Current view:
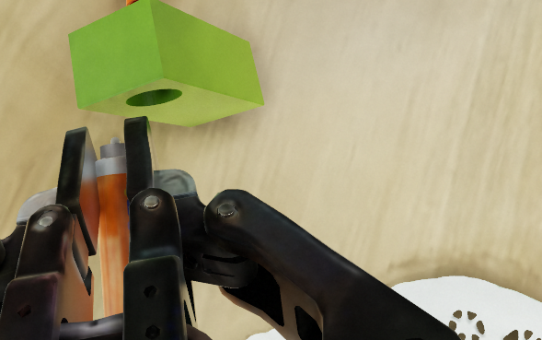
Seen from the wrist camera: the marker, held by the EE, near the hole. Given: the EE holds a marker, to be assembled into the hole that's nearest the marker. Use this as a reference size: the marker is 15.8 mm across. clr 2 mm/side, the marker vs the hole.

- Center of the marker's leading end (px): [114, 136]
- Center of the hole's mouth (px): [154, 98]
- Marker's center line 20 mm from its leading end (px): [119, 196]
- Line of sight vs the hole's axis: 75 deg
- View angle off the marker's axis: 79 deg

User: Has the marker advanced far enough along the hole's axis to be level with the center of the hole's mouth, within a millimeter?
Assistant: No
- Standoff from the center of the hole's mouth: 11 mm
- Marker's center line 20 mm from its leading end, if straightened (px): [123, 196]
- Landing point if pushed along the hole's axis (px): [110, 105]

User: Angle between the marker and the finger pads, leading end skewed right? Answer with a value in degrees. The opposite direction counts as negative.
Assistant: 4

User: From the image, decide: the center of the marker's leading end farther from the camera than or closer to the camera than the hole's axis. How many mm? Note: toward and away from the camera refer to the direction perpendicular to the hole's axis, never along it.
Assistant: 1 mm farther

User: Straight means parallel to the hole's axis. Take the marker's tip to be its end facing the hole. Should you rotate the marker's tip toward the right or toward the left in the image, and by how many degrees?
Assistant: Toward the left, 4°

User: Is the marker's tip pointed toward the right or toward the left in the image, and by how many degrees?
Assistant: Toward the right, 4°
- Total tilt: 4 deg
